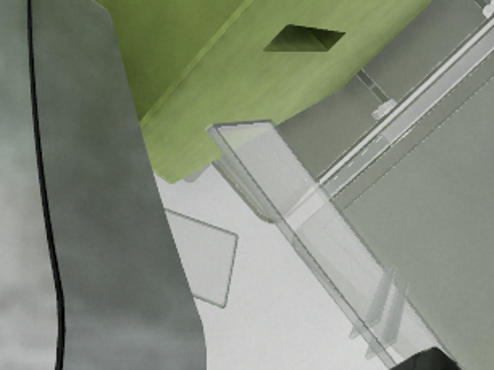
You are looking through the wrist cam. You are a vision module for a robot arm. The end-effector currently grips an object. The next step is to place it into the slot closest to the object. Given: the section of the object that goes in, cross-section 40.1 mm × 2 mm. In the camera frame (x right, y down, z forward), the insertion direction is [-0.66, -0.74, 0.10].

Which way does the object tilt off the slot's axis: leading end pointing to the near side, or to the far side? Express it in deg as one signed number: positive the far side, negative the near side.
1
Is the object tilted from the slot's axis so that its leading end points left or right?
right
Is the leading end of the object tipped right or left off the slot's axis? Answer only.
right
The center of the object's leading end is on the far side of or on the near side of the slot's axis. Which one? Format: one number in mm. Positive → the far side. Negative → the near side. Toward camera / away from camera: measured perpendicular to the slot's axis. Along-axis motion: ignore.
9
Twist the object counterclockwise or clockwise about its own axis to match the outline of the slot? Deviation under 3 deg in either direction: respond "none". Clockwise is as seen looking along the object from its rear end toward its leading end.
counterclockwise
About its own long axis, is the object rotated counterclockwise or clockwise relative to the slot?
clockwise
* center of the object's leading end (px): (242, 123)
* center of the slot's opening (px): (311, 40)
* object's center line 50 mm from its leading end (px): (371, 292)
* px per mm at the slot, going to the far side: 1.1
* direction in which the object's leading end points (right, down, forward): [-0.60, -0.79, 0.11]
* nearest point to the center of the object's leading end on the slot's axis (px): (316, 46)
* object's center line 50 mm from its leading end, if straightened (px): (383, 282)
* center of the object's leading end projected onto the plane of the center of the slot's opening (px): (237, 117)
